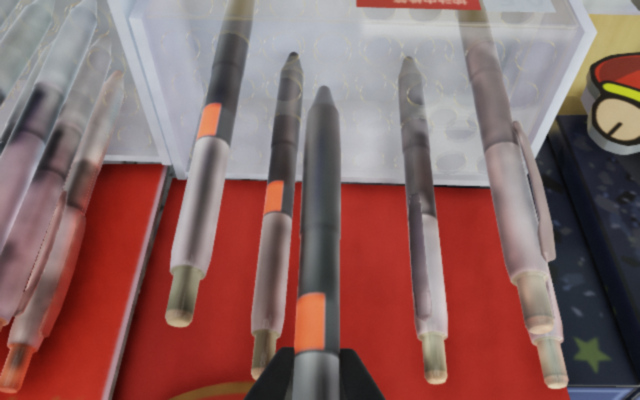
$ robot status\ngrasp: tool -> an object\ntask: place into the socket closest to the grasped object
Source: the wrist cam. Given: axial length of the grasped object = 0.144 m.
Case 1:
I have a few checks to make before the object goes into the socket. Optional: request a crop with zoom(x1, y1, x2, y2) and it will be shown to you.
zoom(210, 10, 380, 180)
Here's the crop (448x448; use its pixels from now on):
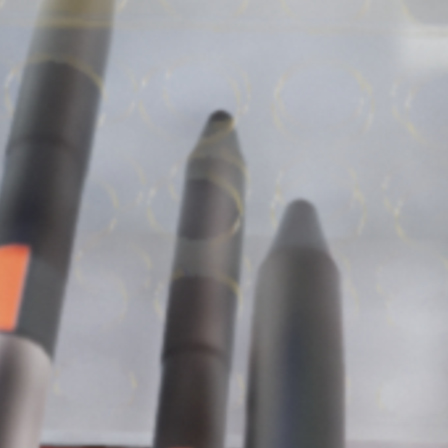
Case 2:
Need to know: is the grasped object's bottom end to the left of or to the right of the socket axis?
left
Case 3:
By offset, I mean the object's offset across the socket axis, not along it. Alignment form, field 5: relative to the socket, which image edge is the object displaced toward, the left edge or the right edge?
Left edge
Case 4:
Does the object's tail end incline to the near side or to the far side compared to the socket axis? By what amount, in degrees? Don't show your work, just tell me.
1 degree to the far side
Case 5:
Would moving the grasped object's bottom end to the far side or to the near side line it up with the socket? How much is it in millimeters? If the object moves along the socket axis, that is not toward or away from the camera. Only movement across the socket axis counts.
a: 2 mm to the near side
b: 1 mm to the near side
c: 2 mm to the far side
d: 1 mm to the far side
a
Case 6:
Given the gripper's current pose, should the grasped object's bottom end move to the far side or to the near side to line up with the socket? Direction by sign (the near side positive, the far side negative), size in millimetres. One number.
2
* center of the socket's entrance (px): (323, 110)
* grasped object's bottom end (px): (300, 206)
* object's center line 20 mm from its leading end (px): (297, 320)
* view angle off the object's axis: 39 degrees
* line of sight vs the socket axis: 34 degrees
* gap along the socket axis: 17 mm
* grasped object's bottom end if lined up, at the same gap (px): (321, 191)
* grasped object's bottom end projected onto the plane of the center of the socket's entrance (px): (302, 124)
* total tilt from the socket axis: 1 degree
